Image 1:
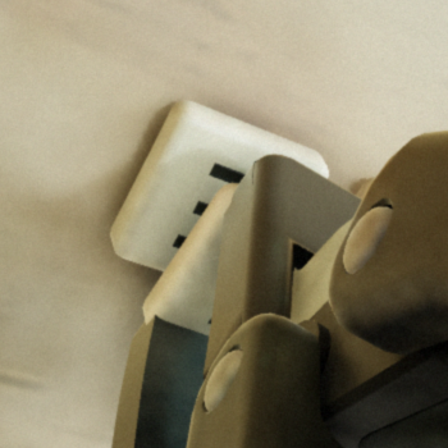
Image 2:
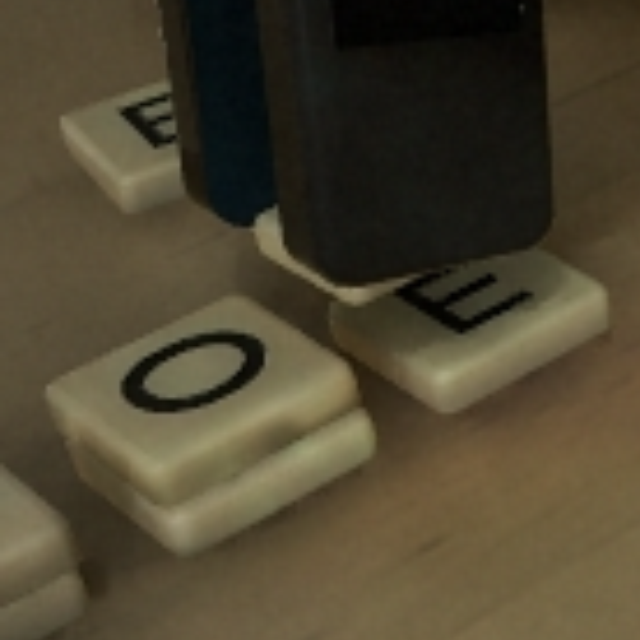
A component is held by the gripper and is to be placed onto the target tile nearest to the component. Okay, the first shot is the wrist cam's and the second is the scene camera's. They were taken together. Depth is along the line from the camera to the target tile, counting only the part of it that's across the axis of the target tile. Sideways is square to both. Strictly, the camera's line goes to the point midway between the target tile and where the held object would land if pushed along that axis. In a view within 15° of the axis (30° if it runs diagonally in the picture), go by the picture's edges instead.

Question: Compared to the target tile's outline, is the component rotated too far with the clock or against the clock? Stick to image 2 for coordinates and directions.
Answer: with
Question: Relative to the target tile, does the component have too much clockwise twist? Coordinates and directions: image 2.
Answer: Yes.
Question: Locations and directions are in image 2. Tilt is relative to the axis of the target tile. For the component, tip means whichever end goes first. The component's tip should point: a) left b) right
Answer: a
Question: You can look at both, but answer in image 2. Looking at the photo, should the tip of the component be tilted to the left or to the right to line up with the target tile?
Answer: To the left.
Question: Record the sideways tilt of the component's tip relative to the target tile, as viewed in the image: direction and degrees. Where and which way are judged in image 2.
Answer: Right, 4°
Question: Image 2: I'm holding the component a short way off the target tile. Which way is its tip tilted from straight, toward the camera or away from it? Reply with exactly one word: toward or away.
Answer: toward
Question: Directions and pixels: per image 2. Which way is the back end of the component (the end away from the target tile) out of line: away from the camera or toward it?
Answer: Away from the camera
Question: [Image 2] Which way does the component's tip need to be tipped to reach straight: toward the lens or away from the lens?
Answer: Away from the lens, by 5°.
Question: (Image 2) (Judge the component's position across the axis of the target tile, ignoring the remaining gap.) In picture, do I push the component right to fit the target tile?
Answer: Yes
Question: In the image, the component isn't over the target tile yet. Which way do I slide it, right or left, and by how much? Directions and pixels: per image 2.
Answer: Right, 4.0 mm
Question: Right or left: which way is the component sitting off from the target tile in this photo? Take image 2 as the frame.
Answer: left
